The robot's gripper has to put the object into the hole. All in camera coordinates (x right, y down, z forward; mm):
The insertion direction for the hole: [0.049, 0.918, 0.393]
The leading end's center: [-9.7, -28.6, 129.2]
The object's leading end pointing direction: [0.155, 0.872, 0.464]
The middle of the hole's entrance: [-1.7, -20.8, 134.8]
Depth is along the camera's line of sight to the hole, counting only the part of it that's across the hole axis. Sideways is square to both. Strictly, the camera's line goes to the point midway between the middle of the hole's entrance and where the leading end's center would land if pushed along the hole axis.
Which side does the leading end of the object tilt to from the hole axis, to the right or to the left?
right
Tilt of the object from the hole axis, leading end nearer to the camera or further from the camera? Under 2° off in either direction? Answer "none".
further
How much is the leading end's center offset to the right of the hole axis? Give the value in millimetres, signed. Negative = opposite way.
-8
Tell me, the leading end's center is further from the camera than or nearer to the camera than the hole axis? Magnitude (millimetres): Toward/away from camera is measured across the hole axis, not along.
nearer, 2 mm
